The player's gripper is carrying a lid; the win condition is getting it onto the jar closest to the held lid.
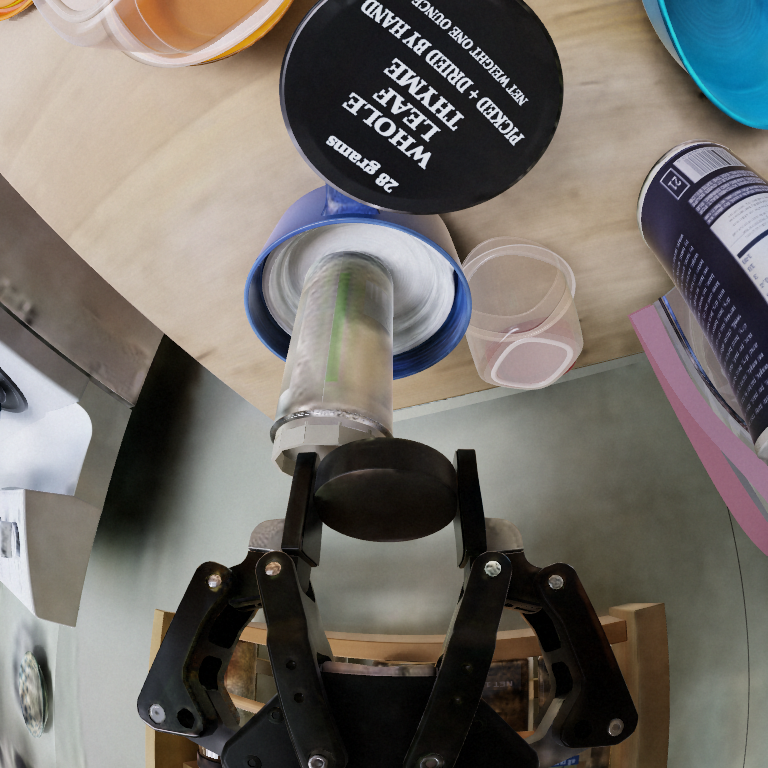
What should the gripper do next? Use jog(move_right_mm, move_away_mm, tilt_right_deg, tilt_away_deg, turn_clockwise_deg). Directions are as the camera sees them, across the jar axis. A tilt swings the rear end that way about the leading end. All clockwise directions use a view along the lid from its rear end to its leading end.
jog(-21.0, 4.8, 2, 14, 0)
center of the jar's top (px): (329, 468)
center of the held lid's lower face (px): (386, 482)
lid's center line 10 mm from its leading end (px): (385, 506)
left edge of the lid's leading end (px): (316, 477)
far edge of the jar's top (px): (332, 487)
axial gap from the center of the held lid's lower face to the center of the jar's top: 6.5 mm
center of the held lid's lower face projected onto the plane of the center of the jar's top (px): (386, 466)
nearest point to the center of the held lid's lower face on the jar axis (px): (328, 484)
